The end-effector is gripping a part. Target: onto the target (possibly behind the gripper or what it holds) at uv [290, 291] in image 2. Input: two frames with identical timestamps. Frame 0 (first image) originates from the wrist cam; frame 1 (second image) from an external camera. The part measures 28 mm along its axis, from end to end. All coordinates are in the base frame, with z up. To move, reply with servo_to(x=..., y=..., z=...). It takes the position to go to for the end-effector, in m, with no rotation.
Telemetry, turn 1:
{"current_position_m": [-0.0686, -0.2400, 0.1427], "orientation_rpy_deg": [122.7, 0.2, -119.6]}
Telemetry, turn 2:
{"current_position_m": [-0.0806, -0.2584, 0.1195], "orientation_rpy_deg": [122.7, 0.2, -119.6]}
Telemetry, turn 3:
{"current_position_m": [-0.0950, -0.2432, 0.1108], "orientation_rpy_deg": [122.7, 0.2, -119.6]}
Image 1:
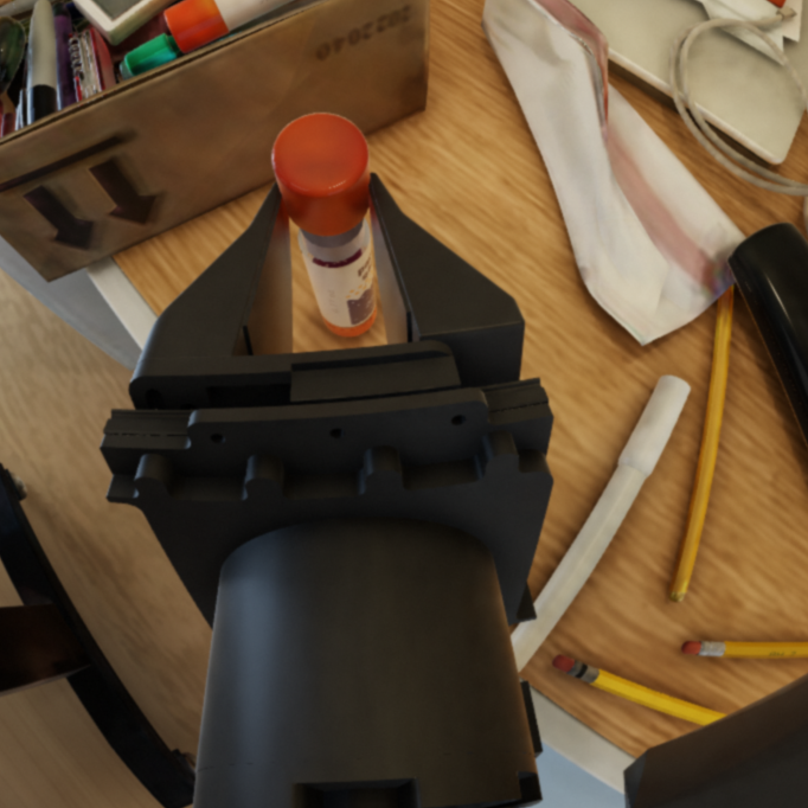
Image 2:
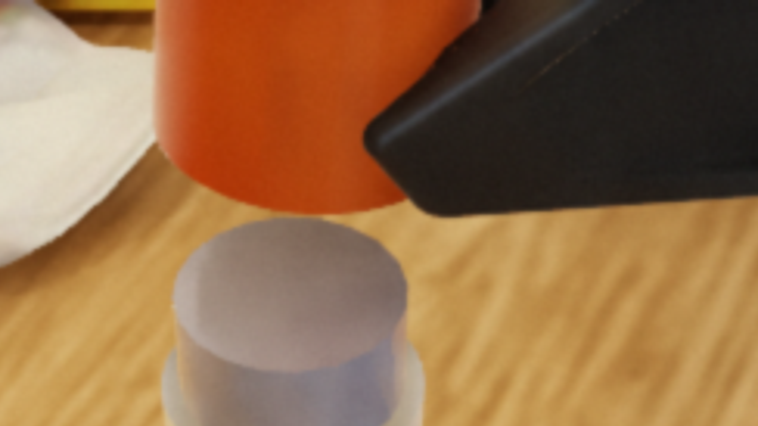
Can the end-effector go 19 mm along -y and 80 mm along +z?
servo_to(x=-0.0950, y=-0.2622, z=0.1908)

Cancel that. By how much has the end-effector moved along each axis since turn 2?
[-0.0144, 0.0152, -0.0087]

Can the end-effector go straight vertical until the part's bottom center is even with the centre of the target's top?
servo_to(x=-0.0950, y=-0.2432, z=0.0927)
